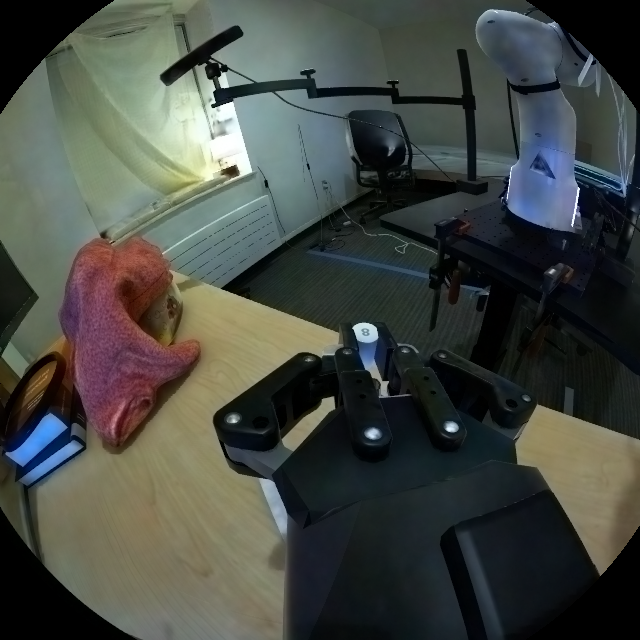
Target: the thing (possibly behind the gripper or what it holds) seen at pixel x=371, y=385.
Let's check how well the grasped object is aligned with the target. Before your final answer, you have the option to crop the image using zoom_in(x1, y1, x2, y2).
zoom_in(310, 320, 410, 420)
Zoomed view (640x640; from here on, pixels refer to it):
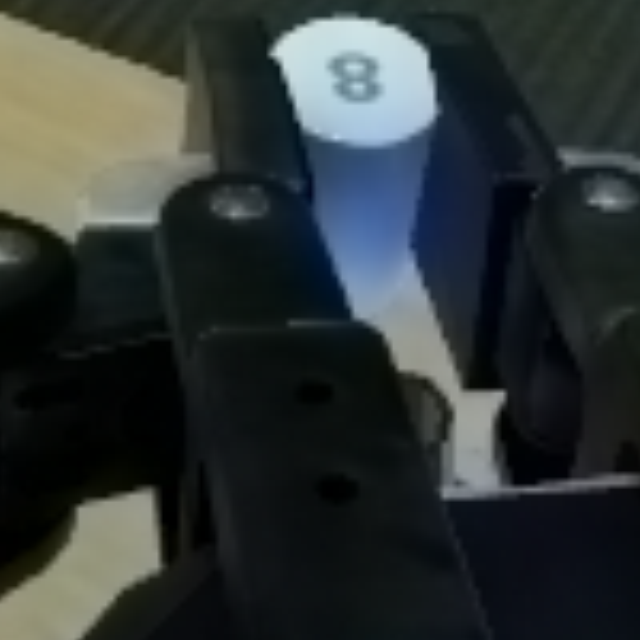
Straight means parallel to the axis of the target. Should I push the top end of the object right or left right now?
Left
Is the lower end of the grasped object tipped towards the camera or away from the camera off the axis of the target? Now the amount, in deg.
Away, 2°
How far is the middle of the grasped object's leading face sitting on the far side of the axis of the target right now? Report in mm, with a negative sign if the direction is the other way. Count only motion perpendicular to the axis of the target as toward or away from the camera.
8
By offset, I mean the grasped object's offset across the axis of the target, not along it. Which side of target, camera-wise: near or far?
Far.
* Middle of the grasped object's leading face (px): [319, 259]
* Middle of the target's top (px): [392, 417]
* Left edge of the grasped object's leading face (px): [235, 257]
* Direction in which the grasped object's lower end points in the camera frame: [-0.01, 0.73, 0.69]
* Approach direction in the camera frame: [0.19, 0.74, 0.64]
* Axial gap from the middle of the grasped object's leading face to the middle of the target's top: 19 mm
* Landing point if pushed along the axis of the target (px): [332, 366]
